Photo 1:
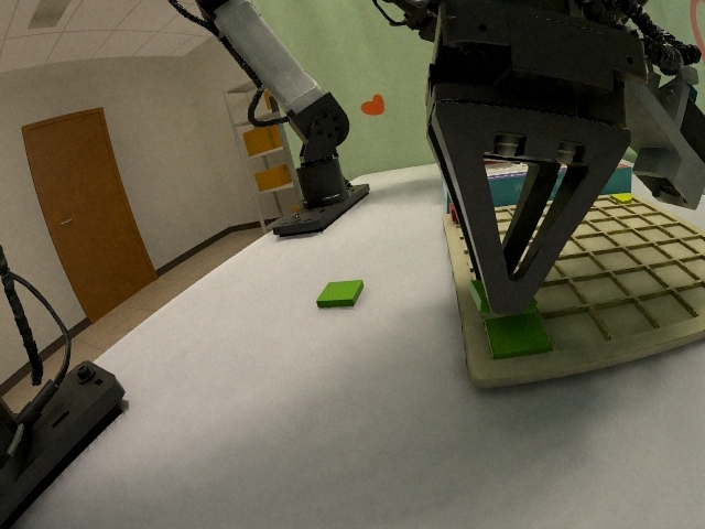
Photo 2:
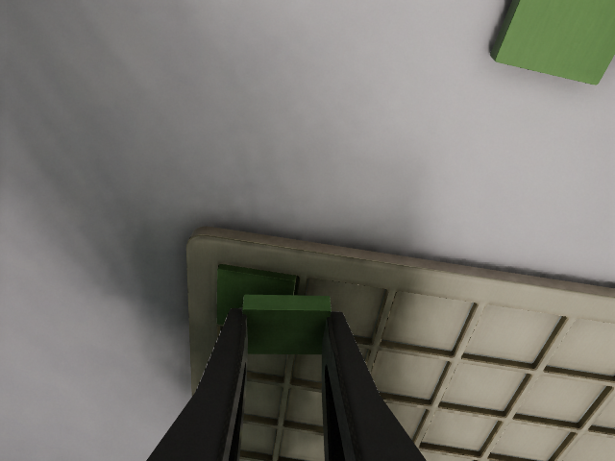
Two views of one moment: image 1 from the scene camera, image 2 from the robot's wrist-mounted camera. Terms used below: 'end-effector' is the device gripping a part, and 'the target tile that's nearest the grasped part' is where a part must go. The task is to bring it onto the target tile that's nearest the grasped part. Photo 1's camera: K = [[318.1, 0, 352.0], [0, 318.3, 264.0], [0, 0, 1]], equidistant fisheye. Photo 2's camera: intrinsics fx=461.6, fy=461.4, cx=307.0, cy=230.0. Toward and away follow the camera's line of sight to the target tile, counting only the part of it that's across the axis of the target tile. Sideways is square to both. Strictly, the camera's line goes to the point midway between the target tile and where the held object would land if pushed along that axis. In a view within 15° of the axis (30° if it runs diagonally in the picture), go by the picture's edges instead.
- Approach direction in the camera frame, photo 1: [0.23, 0.90, 0.38]
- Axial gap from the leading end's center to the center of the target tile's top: 9.2 mm
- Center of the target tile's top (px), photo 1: (516, 331)
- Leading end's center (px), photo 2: (286, 318)
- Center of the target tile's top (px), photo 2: (253, 303)
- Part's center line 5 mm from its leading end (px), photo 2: (286, 332)
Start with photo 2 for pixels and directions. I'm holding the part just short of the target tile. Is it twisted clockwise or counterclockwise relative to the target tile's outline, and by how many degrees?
Counterclockwise, 3 degrees.
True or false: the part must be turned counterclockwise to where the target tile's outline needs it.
False
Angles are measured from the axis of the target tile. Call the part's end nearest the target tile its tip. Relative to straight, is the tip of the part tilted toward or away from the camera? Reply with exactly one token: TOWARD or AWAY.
TOWARD
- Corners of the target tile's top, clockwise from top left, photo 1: (484, 319), (535, 311), (552, 346), (492, 355)
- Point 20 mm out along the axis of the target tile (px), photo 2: (240, 350)
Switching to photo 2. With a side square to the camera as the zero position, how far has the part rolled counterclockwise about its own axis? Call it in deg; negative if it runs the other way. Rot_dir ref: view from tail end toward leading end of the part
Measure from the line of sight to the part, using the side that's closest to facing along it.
-1
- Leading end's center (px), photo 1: (500, 301)
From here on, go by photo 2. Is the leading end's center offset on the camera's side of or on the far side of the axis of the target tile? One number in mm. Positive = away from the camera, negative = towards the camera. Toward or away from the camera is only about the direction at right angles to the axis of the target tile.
-6.0
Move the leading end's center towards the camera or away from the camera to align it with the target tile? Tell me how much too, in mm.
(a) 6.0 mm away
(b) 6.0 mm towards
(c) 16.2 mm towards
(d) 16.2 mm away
a
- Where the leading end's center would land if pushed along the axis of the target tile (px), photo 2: (290, 298)
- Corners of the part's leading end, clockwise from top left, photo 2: (243, 293), (330, 295), (323, 340), (246, 339)
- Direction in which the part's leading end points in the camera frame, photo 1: [0.01, 0.96, 0.30]
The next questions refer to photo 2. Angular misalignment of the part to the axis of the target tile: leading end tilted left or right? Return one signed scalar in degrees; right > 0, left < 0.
-9
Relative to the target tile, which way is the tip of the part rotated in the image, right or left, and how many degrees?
Left, 9 degrees
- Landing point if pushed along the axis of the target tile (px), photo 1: (500, 318)
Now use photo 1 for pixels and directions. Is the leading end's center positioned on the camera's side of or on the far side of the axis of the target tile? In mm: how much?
10.3 mm to the far side
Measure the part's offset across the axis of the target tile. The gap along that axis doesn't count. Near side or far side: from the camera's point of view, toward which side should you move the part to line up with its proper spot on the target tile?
Near side
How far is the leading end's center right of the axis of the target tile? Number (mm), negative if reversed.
-7.4
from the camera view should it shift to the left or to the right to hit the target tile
to the right
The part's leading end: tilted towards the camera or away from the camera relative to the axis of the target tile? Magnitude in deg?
11° towards
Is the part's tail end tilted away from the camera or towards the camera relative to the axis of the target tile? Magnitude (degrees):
11° away
